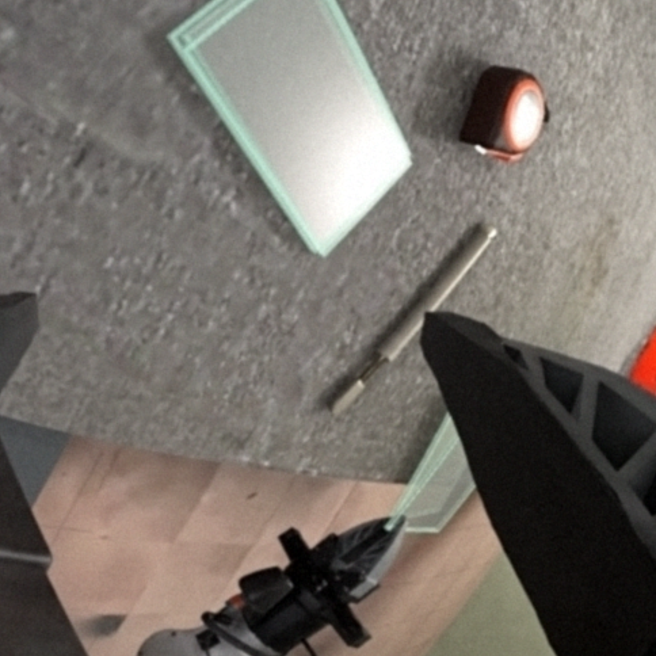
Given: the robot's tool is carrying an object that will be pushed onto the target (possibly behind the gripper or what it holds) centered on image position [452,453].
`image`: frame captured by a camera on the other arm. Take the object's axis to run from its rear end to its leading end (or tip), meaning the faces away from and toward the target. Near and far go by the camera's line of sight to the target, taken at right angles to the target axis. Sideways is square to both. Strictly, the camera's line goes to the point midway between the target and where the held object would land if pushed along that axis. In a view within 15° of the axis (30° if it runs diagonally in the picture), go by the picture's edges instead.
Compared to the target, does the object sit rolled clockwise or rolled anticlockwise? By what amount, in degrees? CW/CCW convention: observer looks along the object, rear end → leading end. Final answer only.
3° clockwise
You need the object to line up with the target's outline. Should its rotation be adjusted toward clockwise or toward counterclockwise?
It should be adjusted toward counterclockwise.
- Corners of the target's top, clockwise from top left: (468, 380), (507, 386), (438, 513), (390, 521)
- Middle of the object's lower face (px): (458, 469)
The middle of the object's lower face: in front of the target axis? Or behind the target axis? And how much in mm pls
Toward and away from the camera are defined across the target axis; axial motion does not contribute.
Hard to tell from this view: probably between 8.0 mm in front and 7.0 mm behind. A closer look or another angle would help.
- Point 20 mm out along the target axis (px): (468, 463)
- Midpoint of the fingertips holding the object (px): (404, 522)
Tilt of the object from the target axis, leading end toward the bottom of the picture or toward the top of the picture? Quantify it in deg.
9° up
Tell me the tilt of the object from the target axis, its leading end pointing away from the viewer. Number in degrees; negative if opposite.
5
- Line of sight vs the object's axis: 63°
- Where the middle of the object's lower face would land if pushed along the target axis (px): (444, 461)
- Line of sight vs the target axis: 65°
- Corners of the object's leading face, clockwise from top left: (481, 396), (527, 409), (436, 529), (382, 529)
